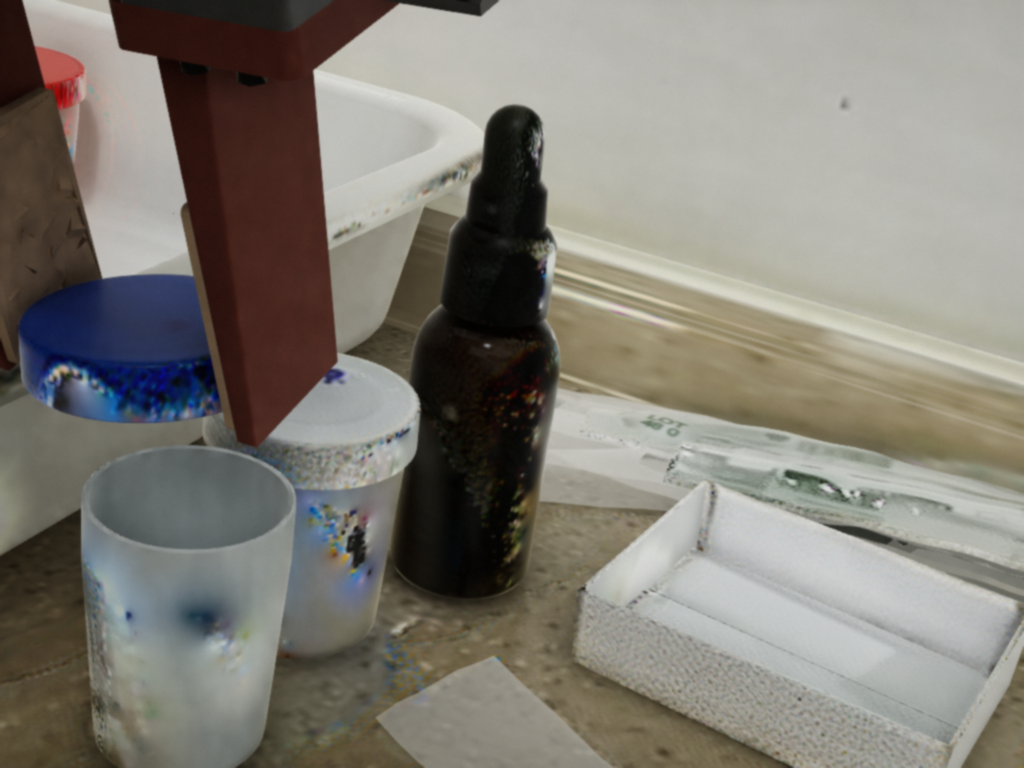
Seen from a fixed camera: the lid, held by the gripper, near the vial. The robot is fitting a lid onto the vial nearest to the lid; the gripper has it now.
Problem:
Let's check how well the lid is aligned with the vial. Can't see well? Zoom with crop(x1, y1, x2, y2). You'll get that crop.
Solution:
crop(0, 240, 460, 700)
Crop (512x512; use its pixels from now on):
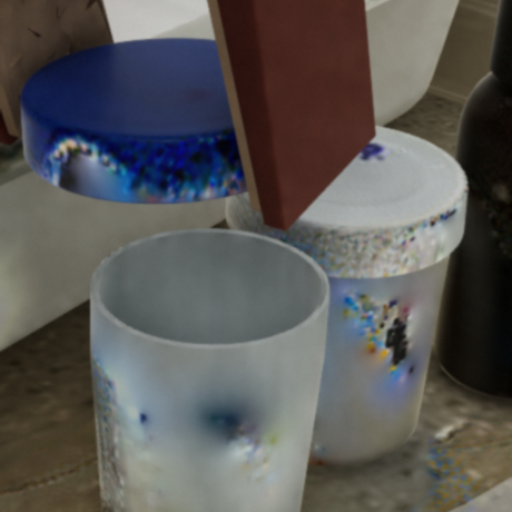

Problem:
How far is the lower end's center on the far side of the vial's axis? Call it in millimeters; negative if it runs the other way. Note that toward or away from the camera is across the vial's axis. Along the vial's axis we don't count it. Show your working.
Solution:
Lower end at (171, 144), vial at (212, 283)
Gap along the axis ≈ 27.0 mm
Pushed straight on, it lands at (166, 306)
Its miss has a component of 24.2 px toward the camera
Scale that way ≈ 3.38 px/mm
Offset = 24.2 / 3.38 = 7.2 mm
=> -7.2

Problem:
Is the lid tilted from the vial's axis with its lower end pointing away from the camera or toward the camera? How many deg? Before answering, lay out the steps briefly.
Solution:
If it were straight, the lid would be seen about 64° from end-on
It's seen about 67° from end-on
Its top leans 67 - 64 = 3° away from the camera, so its lower end points toward the camera
=> Toward, 3°

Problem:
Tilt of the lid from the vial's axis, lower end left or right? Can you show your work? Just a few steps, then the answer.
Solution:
Lower end at (171, 144)
10 mm back along its center line: (168, 79)
If it were straight, that would be at (173, 80)
The difference has a component of 5.1 px left
At about 7.32 px/mm, that's 5.1 / 7.32 = 0.7 mm
Its top leans asin(0.7 / 10) = 4° that way, so its lower end points right
=> Right
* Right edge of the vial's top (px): (331, 285)
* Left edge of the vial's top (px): (89, 280)
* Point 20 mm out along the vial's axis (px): (217, 167)
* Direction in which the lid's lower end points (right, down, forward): [-0.06, 0.91, 0.40]
